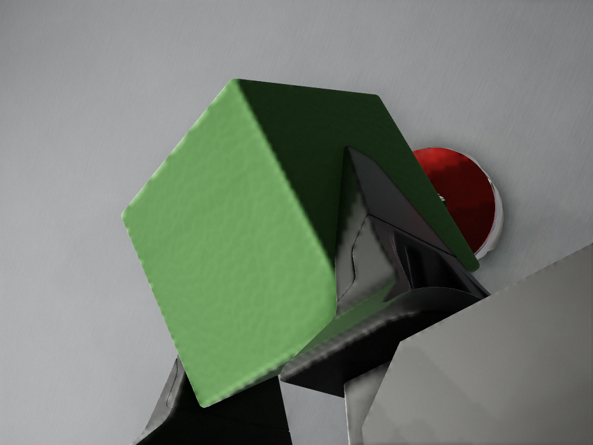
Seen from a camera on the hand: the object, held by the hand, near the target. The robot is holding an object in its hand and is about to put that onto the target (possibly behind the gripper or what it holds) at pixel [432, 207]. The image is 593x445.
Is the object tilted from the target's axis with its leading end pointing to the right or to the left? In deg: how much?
right, 18°
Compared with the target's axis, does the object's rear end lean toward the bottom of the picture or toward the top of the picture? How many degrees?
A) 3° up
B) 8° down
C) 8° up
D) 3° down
B
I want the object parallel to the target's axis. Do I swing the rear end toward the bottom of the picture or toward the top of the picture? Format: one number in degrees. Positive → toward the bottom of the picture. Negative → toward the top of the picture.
-8
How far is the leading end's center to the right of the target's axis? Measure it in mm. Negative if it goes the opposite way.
-20.2
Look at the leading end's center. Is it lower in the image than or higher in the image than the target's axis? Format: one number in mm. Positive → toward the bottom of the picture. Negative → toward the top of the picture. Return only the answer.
7.5
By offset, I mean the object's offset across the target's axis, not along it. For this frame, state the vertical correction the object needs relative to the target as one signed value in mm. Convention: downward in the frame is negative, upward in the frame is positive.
+7.5 mm
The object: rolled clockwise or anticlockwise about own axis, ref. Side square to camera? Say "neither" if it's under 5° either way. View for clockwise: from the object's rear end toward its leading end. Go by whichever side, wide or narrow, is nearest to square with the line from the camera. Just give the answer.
anticlockwise
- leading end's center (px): [357, 227]
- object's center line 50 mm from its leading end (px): [245, 249]
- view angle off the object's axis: 36°
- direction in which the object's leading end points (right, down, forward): [0.66, -0.11, 0.74]
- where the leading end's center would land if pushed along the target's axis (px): [375, 229]
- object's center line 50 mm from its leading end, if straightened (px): [294, 219]
